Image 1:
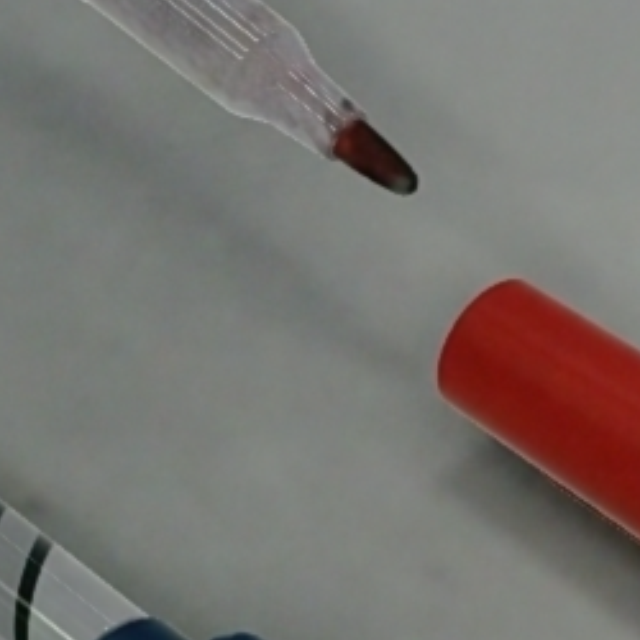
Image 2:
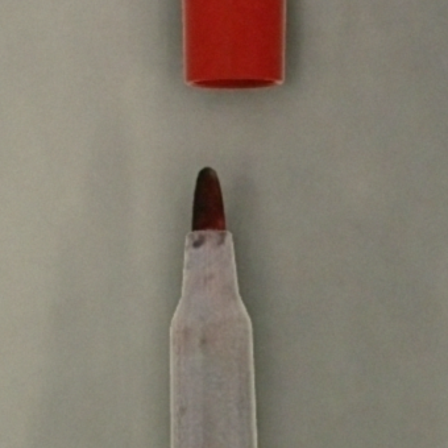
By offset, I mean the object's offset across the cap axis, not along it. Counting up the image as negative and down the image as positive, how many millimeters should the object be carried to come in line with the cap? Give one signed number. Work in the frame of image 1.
+7 mm

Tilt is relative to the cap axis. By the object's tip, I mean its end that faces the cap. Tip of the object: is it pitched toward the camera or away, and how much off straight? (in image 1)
Away, 11°

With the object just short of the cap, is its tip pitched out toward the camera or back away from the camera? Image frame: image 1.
Back away from the camera

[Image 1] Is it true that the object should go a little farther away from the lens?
Yes

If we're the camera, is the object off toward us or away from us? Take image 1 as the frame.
toward us

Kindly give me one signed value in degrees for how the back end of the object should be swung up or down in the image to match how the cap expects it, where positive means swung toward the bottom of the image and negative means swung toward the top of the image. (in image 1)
+6°
